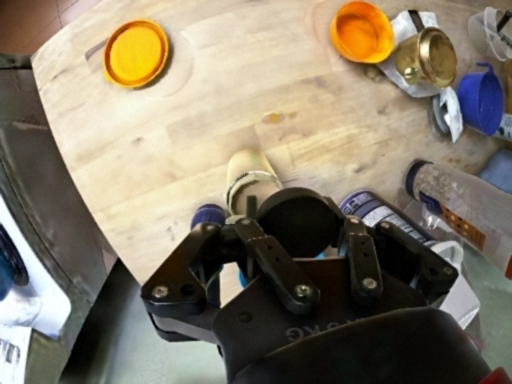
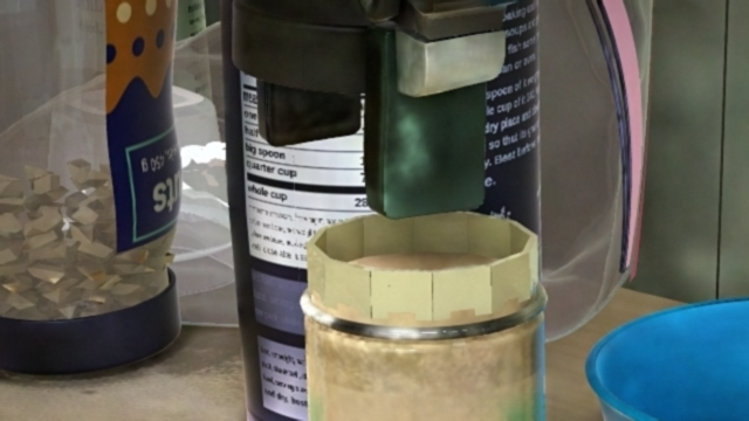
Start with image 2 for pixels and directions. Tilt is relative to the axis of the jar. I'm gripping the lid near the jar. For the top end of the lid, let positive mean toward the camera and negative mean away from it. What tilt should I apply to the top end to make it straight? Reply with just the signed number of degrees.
-4
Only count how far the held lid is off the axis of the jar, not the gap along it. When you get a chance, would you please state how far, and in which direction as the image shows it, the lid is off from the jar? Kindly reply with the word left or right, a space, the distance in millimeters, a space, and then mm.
left 11.2 mm
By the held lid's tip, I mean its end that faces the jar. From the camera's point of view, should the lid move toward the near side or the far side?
Toward the near side.
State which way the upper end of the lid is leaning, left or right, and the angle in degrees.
Right, 2 degrees
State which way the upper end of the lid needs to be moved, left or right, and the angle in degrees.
Left, 2 degrees
